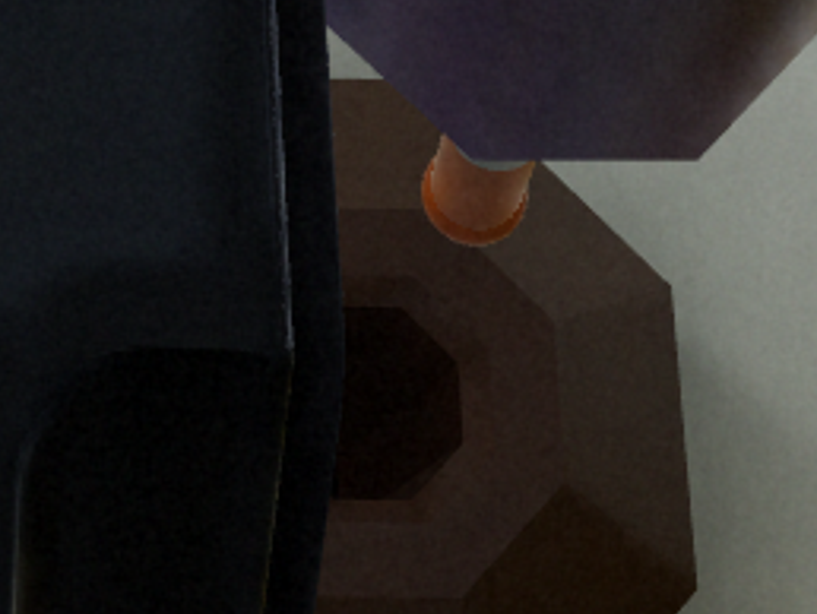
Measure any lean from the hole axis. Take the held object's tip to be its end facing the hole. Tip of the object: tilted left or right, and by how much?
Right by 7.6°
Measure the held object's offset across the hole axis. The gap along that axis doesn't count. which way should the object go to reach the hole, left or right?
right
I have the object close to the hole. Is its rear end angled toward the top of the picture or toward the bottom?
Top
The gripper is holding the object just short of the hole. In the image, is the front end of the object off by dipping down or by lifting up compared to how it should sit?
down
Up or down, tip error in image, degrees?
Down 3.8°
